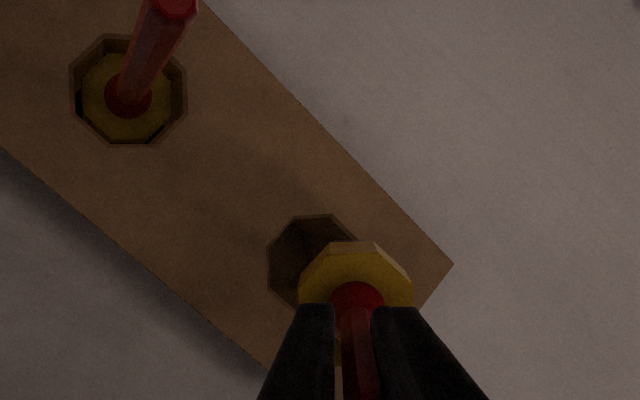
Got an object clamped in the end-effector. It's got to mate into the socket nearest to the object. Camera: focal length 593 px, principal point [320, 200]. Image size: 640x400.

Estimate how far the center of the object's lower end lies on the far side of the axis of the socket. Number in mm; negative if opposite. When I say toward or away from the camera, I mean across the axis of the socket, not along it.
+1.6

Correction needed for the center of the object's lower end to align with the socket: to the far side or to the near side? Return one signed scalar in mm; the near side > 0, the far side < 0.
+1.6

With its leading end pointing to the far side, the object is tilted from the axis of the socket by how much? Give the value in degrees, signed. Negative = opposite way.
+20

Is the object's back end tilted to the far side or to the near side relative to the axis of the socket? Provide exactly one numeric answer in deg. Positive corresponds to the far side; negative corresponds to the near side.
-20
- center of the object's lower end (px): [350, 273]
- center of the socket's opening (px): [314, 264]
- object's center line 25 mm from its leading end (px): [354, 303]
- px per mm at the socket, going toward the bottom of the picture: 3.9
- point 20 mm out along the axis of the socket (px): [346, 275]
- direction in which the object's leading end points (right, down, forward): [0.02, -0.10, 1.00]
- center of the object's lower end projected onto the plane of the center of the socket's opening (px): [320, 264]
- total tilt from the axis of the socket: 23 degrees
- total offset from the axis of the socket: 1.7 mm
